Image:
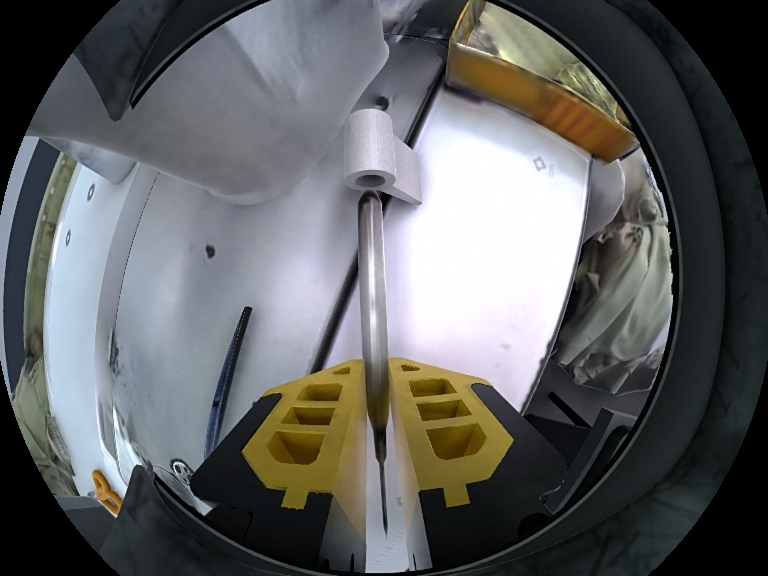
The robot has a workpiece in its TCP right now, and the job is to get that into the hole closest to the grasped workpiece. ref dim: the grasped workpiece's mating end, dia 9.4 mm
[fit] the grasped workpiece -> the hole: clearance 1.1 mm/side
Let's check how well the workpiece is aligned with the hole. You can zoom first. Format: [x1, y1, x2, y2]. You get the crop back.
[310, 130, 430, 250]
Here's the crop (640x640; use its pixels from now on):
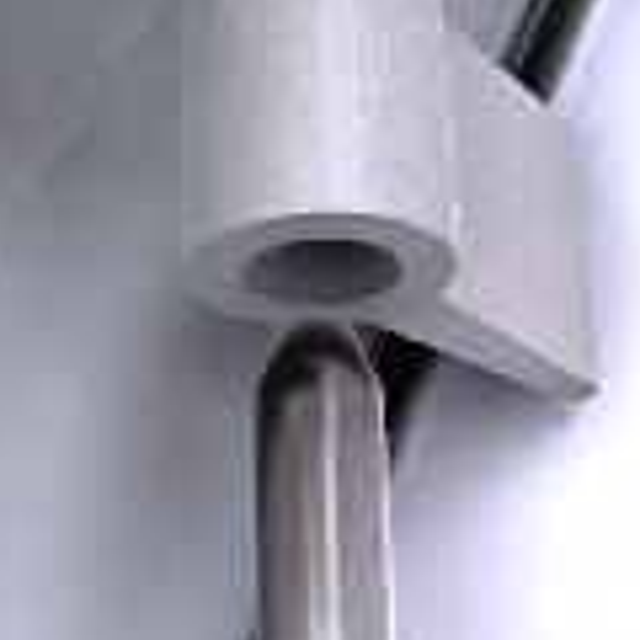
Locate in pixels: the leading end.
[314, 336]
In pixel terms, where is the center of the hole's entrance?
[322, 273]
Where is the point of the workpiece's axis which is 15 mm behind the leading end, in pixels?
[321, 524]
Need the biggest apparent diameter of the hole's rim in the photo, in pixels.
161 px
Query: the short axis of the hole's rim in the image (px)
67 px
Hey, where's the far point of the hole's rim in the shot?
[322, 306]
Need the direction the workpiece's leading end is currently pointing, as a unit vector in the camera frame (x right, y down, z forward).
[-0.05, -0.99, 0.12]
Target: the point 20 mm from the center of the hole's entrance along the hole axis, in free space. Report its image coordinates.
[332, 537]
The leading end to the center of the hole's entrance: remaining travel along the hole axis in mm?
3.2 mm
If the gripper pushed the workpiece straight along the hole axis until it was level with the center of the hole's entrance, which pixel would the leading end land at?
[313, 297]
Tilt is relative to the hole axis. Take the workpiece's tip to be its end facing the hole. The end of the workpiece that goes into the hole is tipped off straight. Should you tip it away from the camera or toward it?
toward
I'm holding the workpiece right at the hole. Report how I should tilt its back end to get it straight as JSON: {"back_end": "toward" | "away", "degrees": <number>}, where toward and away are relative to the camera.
{"back_end": "away", "degrees": 5}
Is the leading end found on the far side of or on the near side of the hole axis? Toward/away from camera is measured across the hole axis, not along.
Far side
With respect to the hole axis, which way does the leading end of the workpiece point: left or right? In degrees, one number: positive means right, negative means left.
0
